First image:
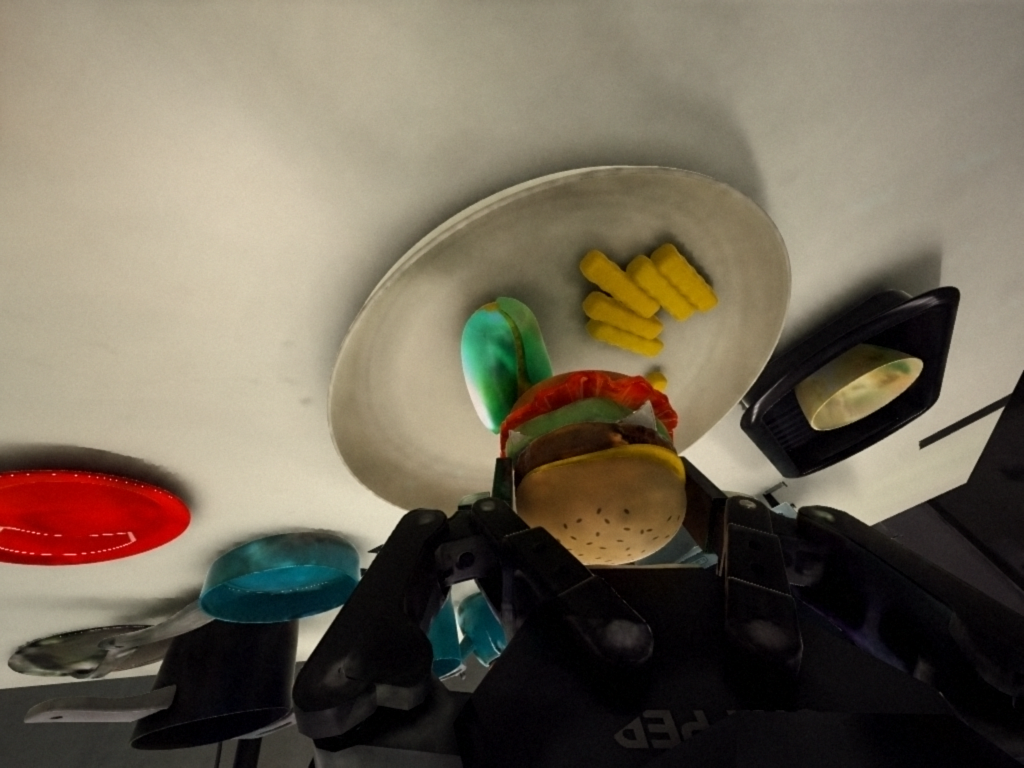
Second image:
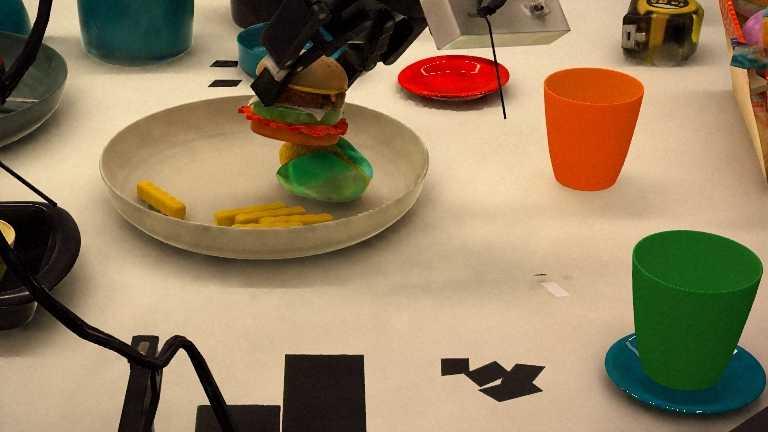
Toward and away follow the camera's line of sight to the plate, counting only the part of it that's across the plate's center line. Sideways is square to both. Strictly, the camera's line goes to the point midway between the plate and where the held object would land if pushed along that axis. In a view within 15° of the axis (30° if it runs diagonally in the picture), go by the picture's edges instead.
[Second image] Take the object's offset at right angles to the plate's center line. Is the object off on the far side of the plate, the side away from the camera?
No
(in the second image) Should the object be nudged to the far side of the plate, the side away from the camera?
Yes
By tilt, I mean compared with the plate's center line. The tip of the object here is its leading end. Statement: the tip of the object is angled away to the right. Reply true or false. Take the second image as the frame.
false
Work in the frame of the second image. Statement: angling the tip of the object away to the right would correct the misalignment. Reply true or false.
true
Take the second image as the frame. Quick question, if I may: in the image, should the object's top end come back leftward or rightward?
It should come back 8° leftward.
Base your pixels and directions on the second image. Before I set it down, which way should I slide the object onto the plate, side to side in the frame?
Left
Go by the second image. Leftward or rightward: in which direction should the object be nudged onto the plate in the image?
Leftward
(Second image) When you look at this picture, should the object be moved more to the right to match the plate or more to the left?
left
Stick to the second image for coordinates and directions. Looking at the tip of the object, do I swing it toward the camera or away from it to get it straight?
Away
